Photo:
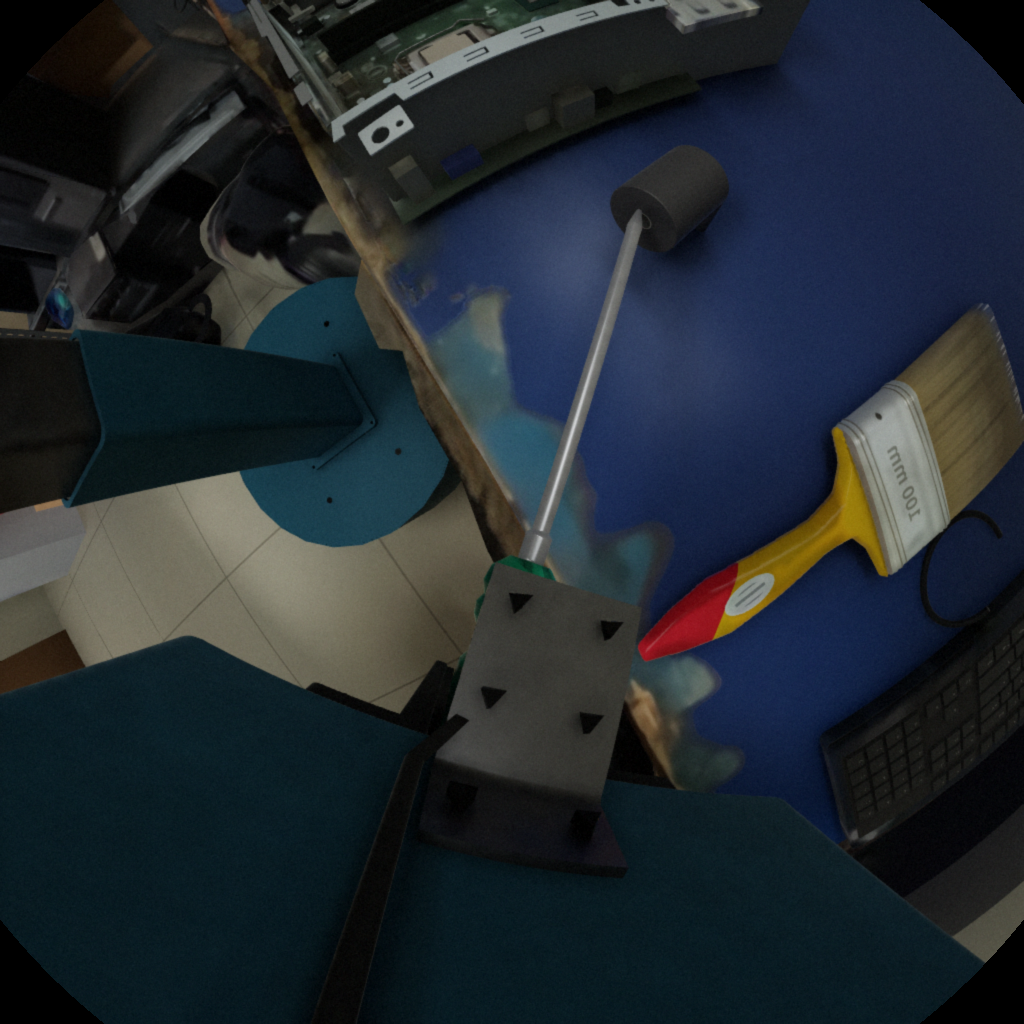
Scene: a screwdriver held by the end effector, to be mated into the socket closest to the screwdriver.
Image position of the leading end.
(639, 210)

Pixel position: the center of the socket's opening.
(642, 220)

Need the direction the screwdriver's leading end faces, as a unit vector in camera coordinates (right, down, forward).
[0.32, -0.94, 0.06]

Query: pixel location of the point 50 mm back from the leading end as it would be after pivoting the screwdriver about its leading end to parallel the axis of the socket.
(563, 274)

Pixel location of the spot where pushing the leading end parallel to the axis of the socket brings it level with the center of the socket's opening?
(642, 207)

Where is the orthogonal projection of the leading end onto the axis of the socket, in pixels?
(639, 223)

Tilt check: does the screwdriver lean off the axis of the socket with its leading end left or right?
left

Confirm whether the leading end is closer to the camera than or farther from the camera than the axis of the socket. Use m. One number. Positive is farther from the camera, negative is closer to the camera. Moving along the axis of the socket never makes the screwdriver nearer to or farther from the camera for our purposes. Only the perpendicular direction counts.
-0.007

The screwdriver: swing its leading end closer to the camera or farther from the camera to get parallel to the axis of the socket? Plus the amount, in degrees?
closer, 9.9°

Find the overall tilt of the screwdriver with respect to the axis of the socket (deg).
24.1°
